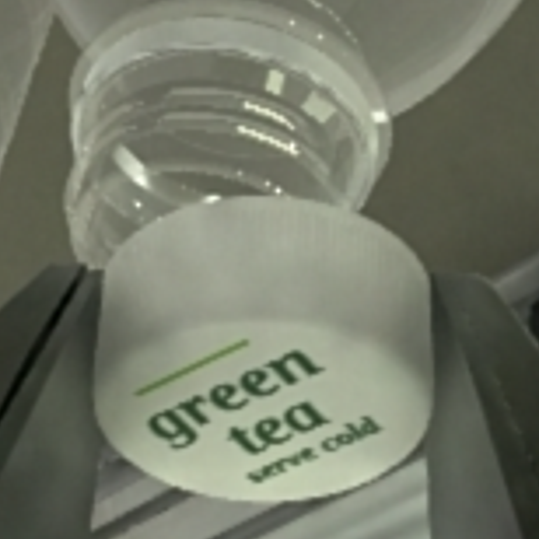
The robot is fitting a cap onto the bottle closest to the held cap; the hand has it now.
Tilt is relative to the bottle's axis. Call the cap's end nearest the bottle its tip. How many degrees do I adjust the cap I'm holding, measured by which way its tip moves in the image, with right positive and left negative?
7°
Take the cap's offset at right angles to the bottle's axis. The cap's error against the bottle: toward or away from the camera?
Away
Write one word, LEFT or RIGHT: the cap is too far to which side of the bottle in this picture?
RIGHT
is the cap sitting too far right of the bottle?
yes
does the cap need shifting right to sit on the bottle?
no
